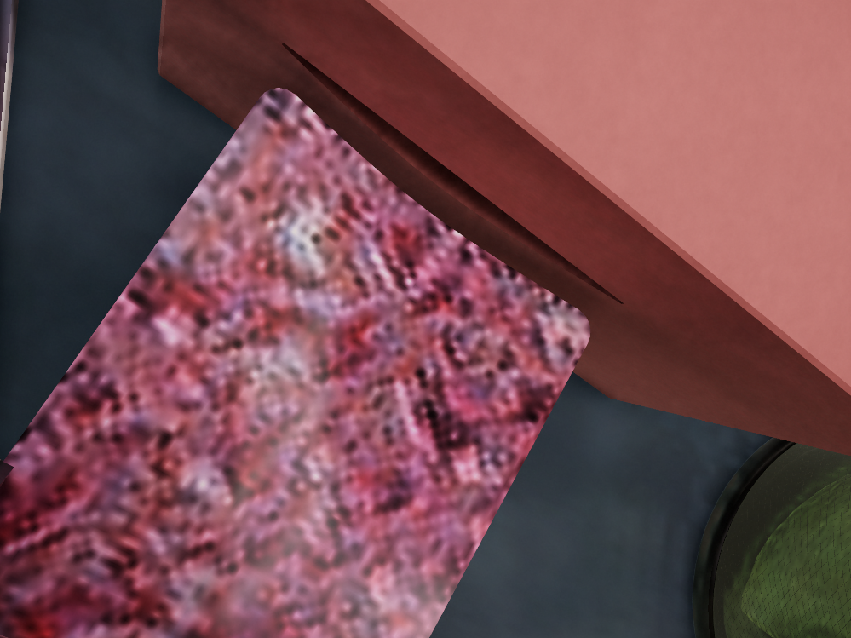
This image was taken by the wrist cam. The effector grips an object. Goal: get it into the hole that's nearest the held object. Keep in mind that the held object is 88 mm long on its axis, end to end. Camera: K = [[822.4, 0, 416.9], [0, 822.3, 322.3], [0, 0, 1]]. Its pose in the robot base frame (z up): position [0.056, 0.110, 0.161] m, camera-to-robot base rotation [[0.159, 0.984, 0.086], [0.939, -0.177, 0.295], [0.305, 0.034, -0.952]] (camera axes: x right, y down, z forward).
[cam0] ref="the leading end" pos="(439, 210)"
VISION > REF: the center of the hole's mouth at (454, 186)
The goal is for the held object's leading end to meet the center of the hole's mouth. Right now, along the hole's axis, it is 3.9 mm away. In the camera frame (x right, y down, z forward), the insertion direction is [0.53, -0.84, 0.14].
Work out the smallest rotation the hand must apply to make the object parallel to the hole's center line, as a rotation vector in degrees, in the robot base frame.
[3, 3, 0]

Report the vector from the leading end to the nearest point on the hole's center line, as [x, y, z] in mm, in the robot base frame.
[0.0, 0.0, 0.3]

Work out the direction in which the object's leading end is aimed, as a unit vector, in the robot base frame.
[-0.73, 0.68, -0.08]

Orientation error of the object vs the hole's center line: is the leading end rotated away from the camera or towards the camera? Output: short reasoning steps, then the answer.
Leading end at (439, 210)
50 mm back along its center line: (239, 536)
If it were straight, that would be at (235, 529)
The difference has a component of 5.6 px towards the camera
At about 1.51 px/mm, that's 5.6 / 1.51 = 3.7 mm
Its rear end leans asin(3.7 / 50) = 4° that way, so its leading end points away from the camera
=> away

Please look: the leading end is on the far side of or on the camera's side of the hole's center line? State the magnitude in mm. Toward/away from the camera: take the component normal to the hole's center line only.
0.3 mm to the far side

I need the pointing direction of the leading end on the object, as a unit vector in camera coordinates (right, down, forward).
[0.50, -0.84, 0.21]

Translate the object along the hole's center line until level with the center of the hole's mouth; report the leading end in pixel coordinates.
(454, 187)
